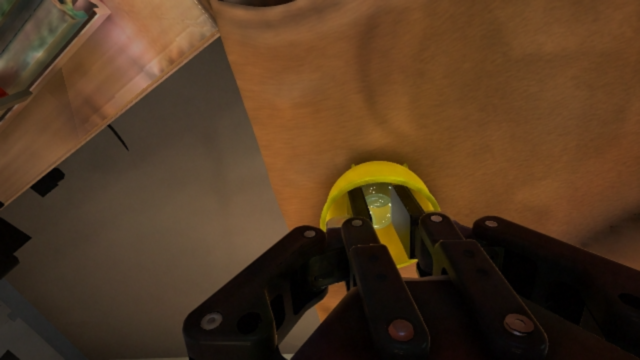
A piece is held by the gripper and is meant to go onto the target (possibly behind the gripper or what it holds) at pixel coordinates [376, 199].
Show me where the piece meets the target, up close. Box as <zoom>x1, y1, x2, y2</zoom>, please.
<zoom>330, 180, 430, 280</zoom>
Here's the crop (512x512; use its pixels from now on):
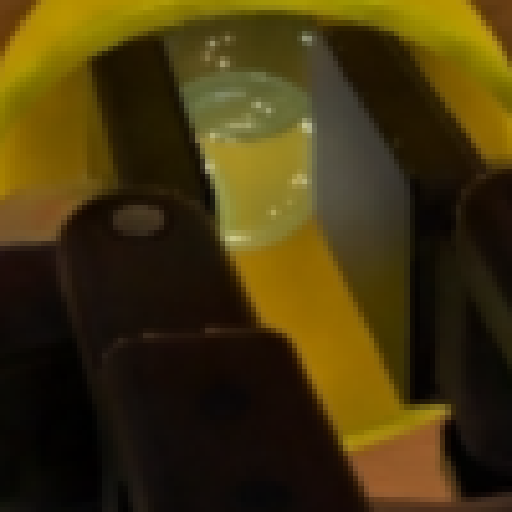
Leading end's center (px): (229, 151)
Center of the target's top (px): (239, 97)
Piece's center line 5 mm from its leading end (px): (239, 172)
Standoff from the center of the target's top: 6 mm
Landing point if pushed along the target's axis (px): (227, 119)

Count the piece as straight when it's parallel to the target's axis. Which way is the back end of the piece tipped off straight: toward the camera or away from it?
The back end is tipped toward the camera.

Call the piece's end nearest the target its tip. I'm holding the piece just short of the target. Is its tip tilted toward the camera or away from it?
Away from the camera.

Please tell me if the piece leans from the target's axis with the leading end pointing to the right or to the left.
Left

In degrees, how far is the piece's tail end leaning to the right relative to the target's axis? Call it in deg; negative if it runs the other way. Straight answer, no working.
8

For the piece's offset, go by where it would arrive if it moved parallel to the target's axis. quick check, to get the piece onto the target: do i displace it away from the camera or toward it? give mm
toward the camera, 3 mm

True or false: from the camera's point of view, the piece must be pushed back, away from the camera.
False
